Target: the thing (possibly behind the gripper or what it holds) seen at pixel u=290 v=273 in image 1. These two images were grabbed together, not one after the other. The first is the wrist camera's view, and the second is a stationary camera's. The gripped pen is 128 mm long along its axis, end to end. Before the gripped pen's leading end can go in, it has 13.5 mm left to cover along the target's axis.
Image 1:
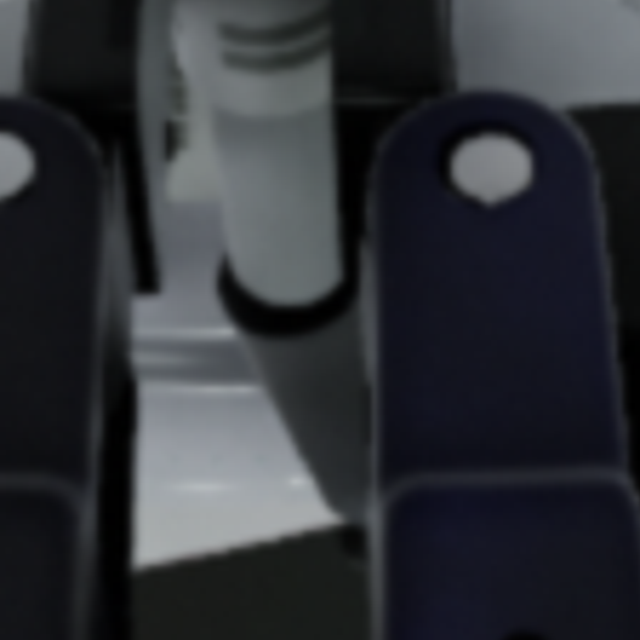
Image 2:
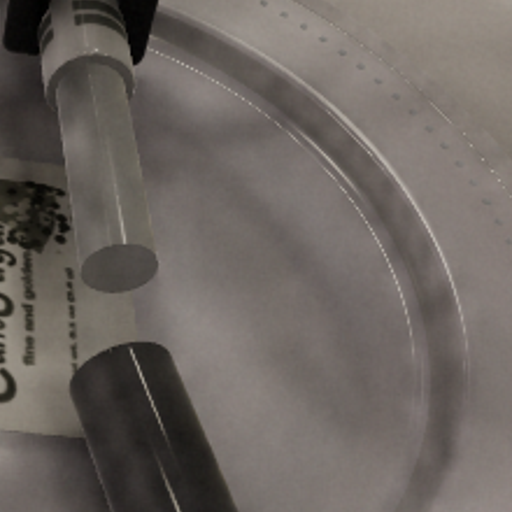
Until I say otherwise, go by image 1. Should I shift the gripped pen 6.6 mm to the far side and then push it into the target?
No. Tilt the gripped pen's tail end 8° left and 8° to the far side, pivoting on its leading end. Then make that move, and guide it straight in.

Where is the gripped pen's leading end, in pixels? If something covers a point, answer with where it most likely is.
[290, 251]

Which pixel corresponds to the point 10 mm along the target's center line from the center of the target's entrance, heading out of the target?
[267, 220]

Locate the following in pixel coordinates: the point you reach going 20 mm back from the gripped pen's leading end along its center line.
[280, 141]

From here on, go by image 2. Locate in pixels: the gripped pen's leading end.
[119, 269]

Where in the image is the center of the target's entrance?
[120, 375]

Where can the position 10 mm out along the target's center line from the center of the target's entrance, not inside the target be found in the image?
[98, 318]

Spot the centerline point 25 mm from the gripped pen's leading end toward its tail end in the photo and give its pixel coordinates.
[98, 139]

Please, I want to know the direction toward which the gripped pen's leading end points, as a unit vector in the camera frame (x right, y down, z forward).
[0.10, 0.83, -0.55]

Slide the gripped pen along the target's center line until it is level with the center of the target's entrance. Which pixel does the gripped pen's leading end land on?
[152, 345]

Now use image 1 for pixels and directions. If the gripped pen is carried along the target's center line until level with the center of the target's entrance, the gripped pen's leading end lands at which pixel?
[322, 323]
